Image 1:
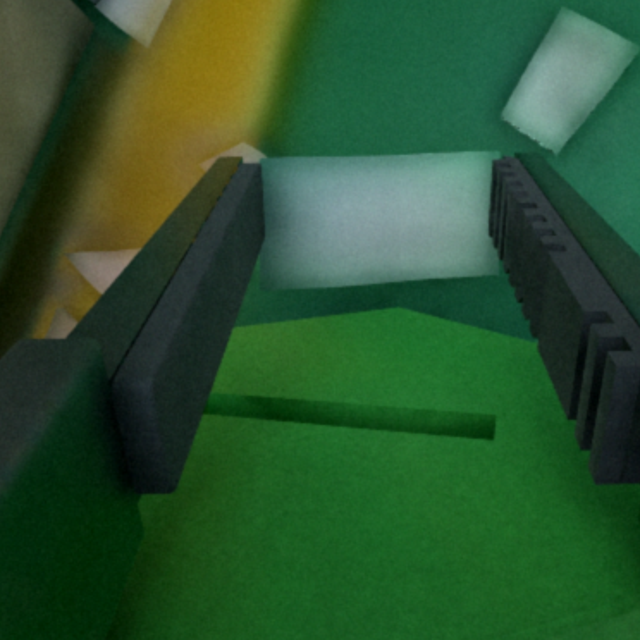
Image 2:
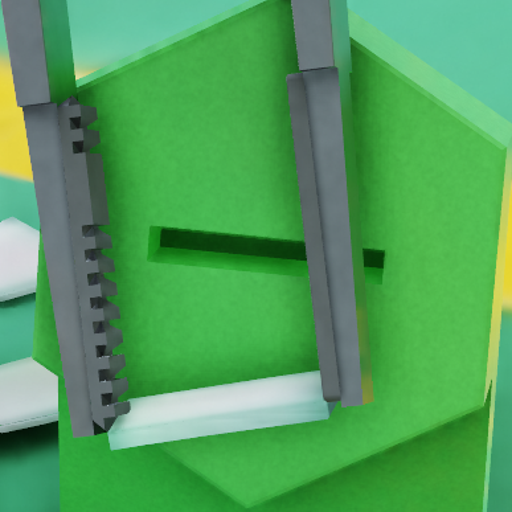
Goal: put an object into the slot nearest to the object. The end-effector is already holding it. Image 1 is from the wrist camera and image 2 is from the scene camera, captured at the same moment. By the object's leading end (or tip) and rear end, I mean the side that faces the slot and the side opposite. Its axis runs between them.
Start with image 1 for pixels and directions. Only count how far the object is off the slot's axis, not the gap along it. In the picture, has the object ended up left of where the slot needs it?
No
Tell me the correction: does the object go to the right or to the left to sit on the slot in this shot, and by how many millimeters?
To the left, 7 millimeters
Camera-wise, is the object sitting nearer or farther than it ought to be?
farther
